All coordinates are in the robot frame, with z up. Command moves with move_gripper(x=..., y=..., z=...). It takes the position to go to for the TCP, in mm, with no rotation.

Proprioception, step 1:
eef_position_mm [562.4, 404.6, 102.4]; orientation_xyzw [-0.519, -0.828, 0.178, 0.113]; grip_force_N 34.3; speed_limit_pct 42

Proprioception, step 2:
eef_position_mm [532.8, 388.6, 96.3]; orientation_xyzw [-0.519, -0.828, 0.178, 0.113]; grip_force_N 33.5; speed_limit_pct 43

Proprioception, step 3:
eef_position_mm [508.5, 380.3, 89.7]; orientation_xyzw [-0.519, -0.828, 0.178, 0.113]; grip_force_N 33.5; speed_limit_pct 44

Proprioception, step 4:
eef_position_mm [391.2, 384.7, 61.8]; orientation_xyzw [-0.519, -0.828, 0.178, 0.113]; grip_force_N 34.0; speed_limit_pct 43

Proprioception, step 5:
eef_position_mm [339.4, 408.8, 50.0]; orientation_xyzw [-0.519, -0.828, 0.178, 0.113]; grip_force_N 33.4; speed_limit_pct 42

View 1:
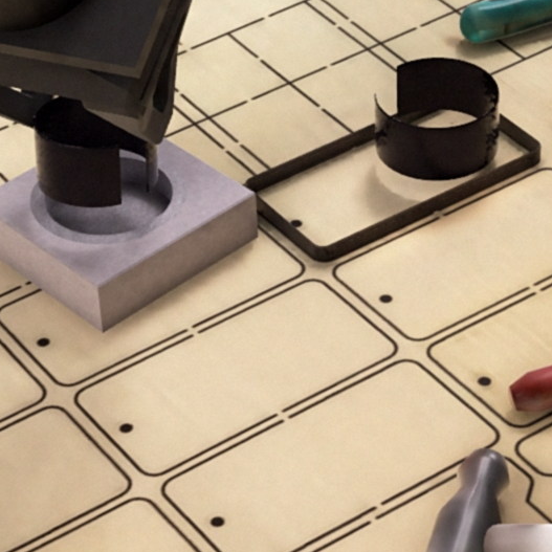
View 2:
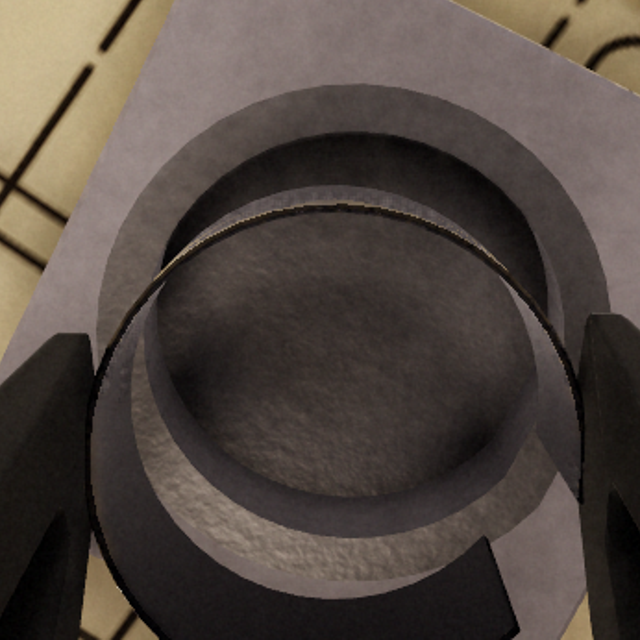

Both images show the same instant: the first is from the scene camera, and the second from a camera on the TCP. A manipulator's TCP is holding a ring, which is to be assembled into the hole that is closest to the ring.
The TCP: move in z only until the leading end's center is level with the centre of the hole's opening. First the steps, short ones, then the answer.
Now at [339.4, 408.8, 50.0]
Move by [0.0, 0.0, -10.0]
x: 339.4 + 0.0 = 339.4
y: 408.8 + 0.0 = 408.8
z: 50.0 - 10.0 = 40.0
Answer: move_gripper(x=339.4, y=408.8, z=40.0)
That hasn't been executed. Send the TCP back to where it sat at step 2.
move_gripper(x=532.8, y=388.6, z=96.3)
